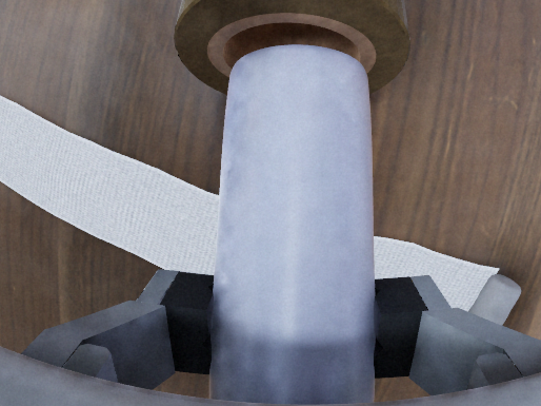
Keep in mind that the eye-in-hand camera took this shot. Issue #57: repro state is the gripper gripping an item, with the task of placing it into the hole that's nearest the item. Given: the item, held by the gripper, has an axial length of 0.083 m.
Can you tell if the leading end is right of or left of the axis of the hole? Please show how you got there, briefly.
Leading end at [299, 74], hole at [291, 58]
Gap along the axis ≈ 4.3 mm
Pushed straight in, it lands at [299, 60]
Its miss has a component of 8.3 px right
Scale that way ≈ 3.83 px/mm
Offset = 8.3 / 3.83 = 2.2 mm
Final answer: Right
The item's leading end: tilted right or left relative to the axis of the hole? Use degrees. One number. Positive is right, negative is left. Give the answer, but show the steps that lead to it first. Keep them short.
Leading end at [299, 74]
50 mm back along its center line: [294, 278]
If it were straight, that would be at [291, 278]
The difference has a component of 2.9 px right
At about 4.64 px/mm, that's 2.9 / 4.64 = 0.6 mm
Its rear end leans asin(0.6 / 50) = 1° that way, so its leading end points left
Final answer: -1
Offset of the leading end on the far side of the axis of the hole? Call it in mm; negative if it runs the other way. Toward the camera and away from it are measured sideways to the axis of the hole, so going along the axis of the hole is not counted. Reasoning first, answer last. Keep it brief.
Leading end at [299, 74], hole at [291, 58]
Gap along the axis ≈ 4.3 mm
Pushed straight in, it lands at [299, 60]
Its miss has a component of 1.3 px away from the camera
Scale that way ≈ 2.03 px/mm
Offset = 1.3 / 2.03 = 0.6 mm
Final answer: +0.6
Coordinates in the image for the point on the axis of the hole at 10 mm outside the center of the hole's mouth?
[289, 92]
